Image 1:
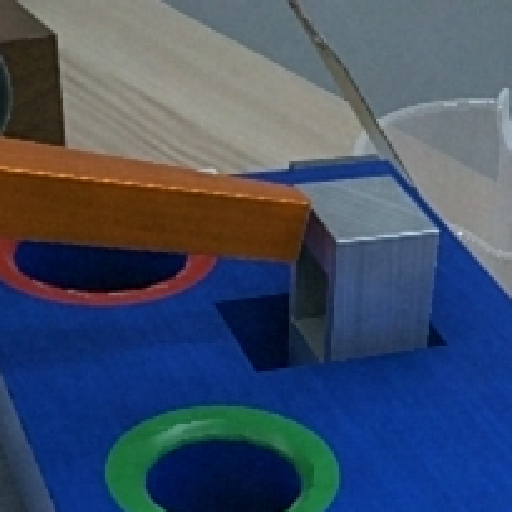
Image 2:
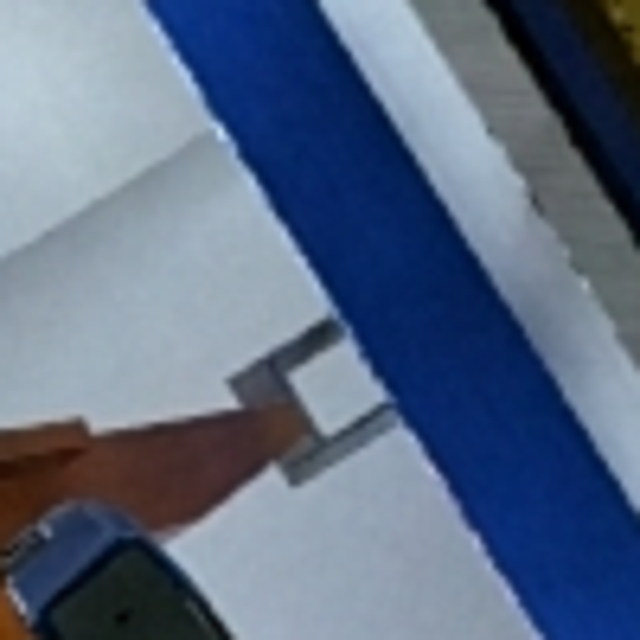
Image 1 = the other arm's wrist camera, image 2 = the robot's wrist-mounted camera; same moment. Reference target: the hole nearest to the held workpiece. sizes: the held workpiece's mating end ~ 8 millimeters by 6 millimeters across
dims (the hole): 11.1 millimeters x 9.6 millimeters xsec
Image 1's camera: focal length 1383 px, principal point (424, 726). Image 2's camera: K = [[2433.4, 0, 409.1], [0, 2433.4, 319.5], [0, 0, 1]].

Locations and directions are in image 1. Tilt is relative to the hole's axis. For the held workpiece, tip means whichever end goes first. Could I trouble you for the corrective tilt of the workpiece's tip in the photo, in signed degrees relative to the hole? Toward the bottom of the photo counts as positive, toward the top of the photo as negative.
-9°
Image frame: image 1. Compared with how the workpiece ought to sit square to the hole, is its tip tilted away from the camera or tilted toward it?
Away from the camera
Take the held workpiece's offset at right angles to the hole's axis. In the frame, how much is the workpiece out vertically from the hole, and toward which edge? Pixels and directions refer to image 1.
9.2 mm, toward the top edge
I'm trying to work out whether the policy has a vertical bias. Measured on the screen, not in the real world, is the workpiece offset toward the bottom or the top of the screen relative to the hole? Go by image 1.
Top
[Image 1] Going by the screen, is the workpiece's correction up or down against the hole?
The correction is down on the screen.
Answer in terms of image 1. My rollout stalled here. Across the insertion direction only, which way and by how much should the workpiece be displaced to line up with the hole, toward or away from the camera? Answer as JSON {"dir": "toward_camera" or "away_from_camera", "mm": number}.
{"dir": "away_from_camera", "mm": 3.8}
